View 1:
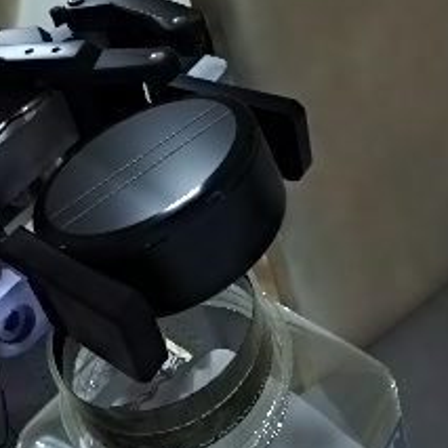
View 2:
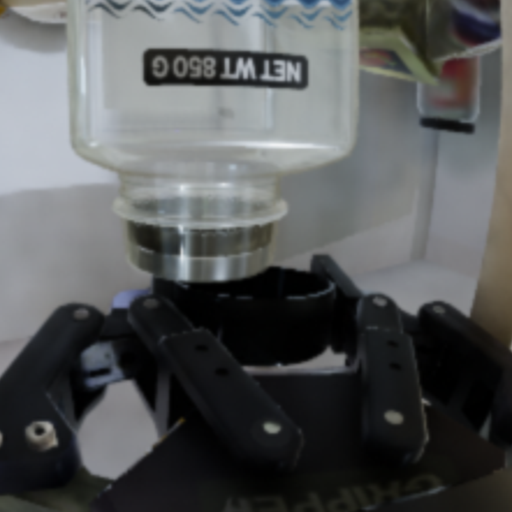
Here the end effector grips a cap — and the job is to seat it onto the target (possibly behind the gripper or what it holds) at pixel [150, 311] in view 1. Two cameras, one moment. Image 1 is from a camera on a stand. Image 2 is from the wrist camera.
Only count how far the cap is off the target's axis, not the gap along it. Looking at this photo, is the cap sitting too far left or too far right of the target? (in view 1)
It's sitting too far right.
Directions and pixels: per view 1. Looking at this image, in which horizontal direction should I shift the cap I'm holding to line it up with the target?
To the left.
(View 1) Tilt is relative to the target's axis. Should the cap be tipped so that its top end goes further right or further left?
right
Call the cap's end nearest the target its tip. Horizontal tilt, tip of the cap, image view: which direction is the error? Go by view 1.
Right
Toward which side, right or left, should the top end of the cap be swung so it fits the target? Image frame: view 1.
right
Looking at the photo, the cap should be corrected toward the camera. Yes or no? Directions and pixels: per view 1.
Yes
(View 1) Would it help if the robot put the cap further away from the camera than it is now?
No
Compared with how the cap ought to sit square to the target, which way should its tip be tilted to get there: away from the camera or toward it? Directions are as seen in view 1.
Away from the camera
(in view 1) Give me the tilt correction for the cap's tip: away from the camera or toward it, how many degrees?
Away from the camera, 7.3°
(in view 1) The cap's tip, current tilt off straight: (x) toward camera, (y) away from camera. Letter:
x
